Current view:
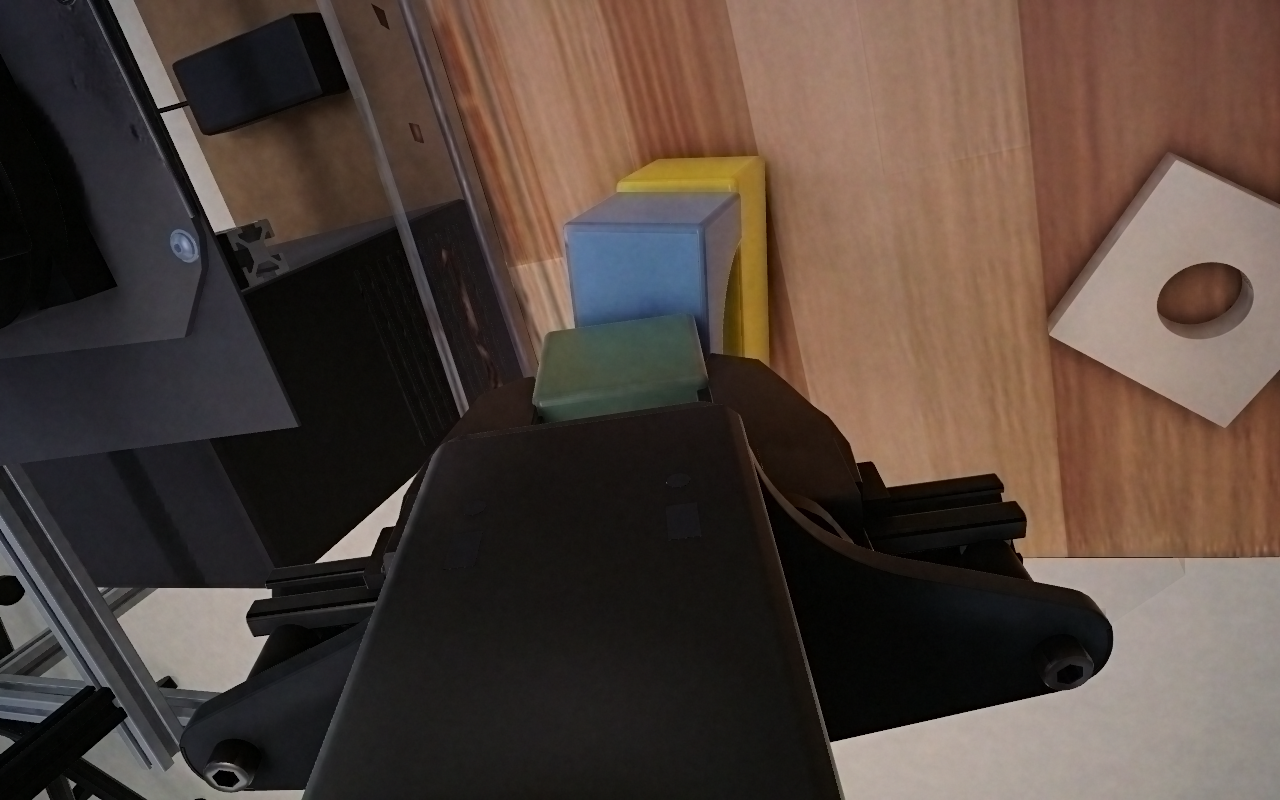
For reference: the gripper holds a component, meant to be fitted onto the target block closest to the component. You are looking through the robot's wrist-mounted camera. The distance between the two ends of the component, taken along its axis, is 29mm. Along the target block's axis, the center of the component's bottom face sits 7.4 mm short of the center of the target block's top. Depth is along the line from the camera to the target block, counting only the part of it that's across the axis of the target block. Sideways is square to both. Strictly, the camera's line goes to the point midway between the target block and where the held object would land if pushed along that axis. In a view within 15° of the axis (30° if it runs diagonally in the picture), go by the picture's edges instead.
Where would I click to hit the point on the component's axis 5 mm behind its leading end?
(628, 396)

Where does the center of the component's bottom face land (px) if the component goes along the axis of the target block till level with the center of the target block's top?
(641, 370)

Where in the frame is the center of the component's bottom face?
(628, 385)

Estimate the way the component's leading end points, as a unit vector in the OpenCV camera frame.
[-0.03, -0.46, 0.89]

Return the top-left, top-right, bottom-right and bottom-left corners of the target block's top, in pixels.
(559, 223), (703, 225), (715, 501), (591, 484)

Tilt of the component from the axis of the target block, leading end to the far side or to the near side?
far side

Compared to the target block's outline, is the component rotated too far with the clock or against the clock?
against

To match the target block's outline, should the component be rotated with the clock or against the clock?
with

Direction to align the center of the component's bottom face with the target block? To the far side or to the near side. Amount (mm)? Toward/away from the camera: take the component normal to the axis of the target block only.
near side, 0.2 mm

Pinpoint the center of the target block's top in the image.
(641, 368)

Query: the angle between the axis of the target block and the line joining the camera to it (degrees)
32 deg

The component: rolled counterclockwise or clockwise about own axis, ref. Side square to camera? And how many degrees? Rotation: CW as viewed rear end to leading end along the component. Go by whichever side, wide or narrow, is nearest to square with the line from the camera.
counterclockwise, 6 deg

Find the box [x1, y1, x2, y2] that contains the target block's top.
[559, 223, 715, 501]

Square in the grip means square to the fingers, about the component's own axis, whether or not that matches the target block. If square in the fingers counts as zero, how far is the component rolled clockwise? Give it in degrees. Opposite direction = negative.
1

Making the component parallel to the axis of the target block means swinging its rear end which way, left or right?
left

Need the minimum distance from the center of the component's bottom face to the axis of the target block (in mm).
0.3 mm
